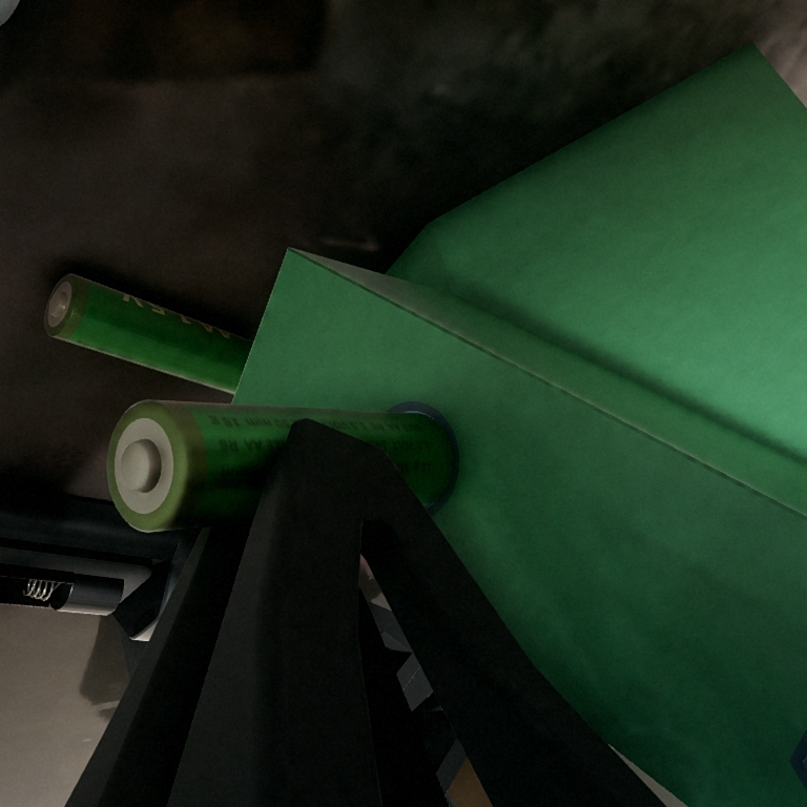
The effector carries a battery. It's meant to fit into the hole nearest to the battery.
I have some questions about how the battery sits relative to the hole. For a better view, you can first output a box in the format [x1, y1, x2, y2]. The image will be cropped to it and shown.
[120, 280, 540, 700]
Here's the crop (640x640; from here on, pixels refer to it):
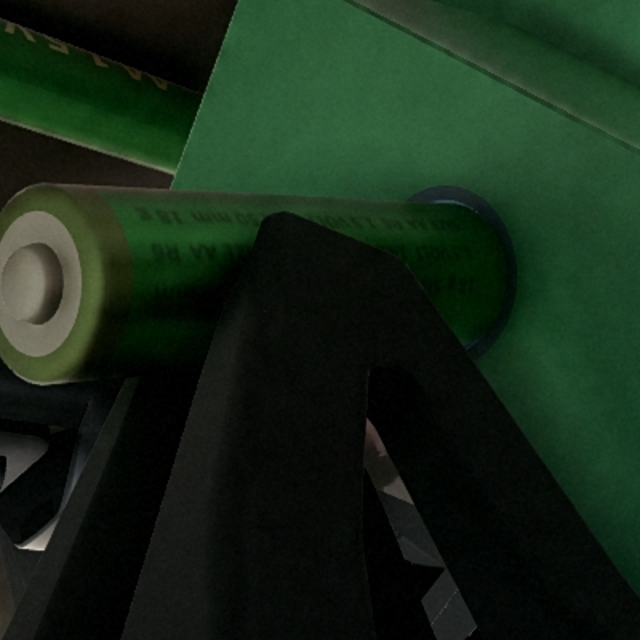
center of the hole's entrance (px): (441, 277)
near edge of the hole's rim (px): (505, 279)
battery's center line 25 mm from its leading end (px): (273, 278)
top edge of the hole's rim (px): (444, 199)
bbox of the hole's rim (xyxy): [382, 199, 504, 355]
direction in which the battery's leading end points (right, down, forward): [0.61, 0.04, 0.79]
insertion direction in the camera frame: [0.62, 0.07, 0.78]
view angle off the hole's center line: 38°
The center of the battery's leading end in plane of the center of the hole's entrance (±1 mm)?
yes
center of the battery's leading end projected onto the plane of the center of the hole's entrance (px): (454, 275)
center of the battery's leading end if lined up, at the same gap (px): (439, 277)
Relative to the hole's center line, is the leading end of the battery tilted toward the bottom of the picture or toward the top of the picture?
up
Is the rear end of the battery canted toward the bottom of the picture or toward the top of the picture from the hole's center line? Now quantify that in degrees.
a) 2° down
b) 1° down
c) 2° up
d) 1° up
a
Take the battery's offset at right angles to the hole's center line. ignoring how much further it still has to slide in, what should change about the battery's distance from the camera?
make it farther
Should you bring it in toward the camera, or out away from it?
Out away from it
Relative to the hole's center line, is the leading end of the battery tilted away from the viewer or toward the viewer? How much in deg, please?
1° away
